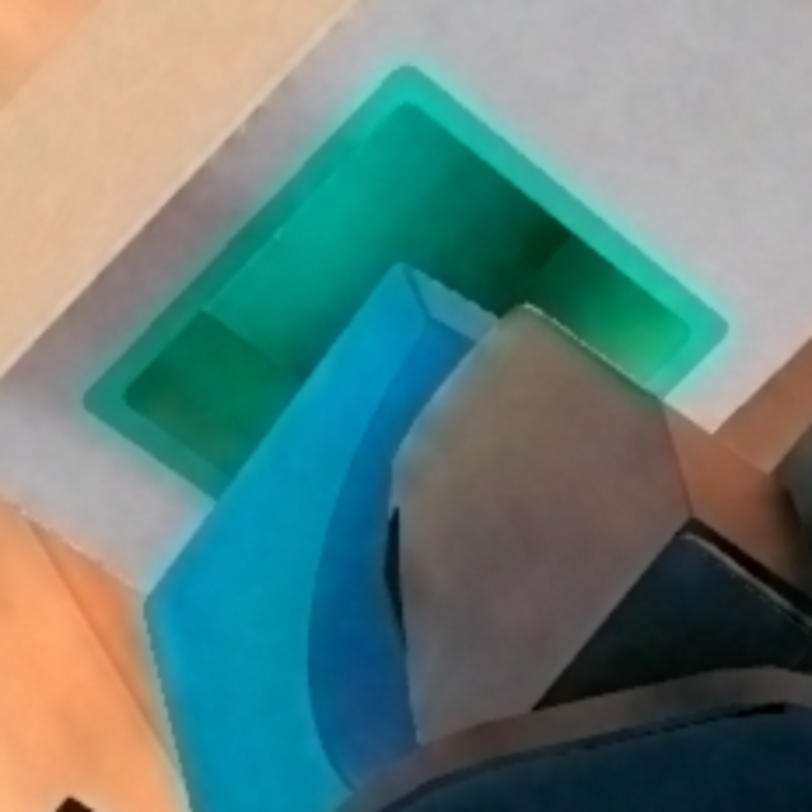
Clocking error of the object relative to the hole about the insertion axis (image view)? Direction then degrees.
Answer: CCW 6.0 deg
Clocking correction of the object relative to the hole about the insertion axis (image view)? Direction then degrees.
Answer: CW 6.0 deg
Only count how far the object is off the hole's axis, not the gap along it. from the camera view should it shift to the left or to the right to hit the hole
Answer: to the right
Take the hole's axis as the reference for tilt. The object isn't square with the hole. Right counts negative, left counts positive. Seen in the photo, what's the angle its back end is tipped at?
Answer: -5.2°
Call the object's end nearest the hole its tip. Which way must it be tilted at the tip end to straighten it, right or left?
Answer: right
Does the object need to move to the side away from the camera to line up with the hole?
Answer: No
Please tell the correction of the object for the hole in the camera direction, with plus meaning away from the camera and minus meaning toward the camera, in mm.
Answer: -3 mm
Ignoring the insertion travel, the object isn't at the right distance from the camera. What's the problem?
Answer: It's too far from the camera.
